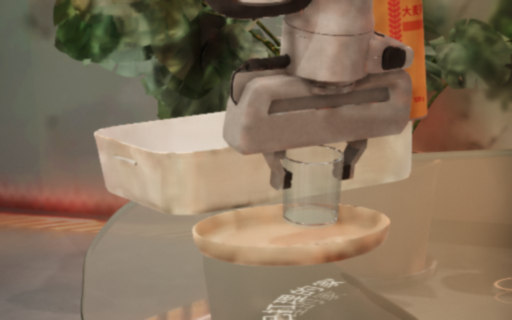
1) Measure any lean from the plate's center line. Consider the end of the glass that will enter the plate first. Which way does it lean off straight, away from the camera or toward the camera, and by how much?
Away from the camera, 8.3°
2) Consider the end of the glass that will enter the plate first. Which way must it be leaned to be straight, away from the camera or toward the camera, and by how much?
Toward the camera, 8.3°
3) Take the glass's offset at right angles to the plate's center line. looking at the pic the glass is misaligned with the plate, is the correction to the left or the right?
to the left
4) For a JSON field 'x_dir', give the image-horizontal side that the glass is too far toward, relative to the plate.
right
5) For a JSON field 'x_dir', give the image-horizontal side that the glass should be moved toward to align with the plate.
left
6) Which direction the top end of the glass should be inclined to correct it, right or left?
It should be inclined to the left.
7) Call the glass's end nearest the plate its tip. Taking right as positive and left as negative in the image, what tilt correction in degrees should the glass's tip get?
4.9°
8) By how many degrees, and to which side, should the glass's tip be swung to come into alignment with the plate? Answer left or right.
4.9 degrees, right
